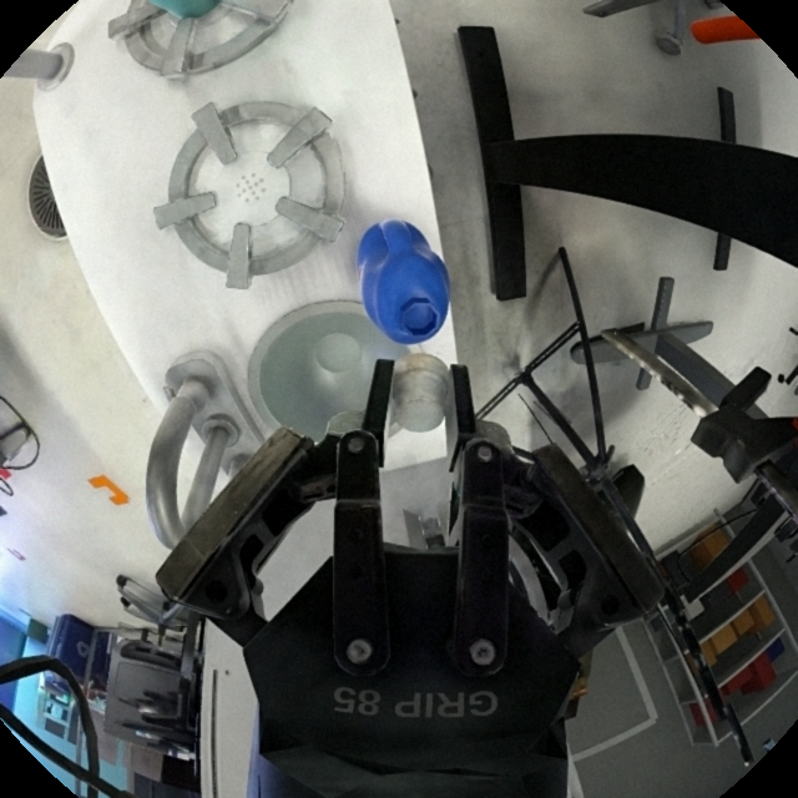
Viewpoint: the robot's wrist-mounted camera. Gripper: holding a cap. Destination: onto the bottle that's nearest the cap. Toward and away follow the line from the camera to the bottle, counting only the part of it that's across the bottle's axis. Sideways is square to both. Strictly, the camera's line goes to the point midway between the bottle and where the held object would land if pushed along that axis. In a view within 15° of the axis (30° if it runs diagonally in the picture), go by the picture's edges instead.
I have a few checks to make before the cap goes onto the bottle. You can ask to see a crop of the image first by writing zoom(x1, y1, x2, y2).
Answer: zoom(350, 260, 530, 440)
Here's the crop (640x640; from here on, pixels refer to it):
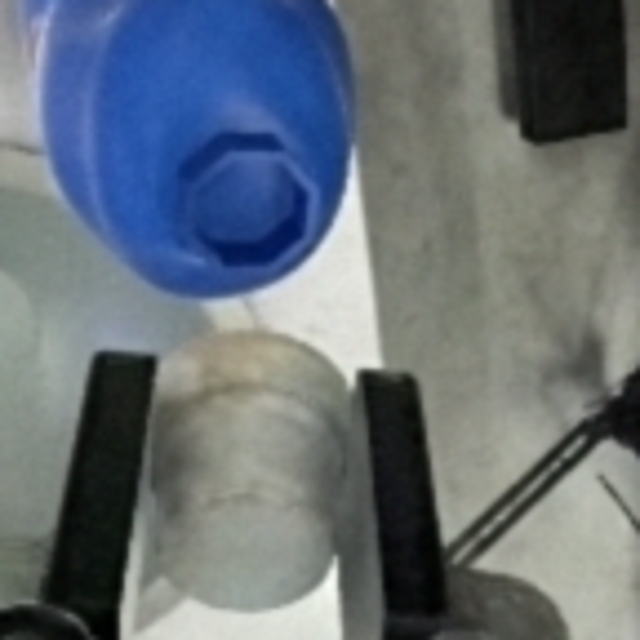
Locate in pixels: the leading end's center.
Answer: (248, 409)
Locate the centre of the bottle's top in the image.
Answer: (252, 214)
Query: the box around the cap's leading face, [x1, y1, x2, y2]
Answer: [143, 326, 353, 484]
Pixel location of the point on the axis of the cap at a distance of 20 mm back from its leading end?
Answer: (244, 532)
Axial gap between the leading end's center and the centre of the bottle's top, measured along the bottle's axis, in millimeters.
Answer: 33 mm
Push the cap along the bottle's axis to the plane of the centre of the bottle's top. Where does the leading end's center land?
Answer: (202, 285)
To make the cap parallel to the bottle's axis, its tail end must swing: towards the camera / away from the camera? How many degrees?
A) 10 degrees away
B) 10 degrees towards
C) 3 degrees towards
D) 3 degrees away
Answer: C
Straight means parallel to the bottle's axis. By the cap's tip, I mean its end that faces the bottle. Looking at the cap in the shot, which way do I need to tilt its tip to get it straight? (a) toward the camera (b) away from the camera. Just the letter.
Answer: b
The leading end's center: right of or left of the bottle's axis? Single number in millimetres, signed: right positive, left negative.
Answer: -10
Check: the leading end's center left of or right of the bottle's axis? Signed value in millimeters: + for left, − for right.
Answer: 10
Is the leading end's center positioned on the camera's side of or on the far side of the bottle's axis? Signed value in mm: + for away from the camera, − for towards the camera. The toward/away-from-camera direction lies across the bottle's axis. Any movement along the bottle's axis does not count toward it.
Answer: 7
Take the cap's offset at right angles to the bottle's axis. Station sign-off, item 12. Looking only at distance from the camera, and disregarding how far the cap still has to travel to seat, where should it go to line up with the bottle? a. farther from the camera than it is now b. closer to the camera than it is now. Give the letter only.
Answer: b
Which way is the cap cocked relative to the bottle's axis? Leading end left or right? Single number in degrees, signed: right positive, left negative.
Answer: 14
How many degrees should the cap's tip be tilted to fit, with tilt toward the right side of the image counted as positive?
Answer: -14°
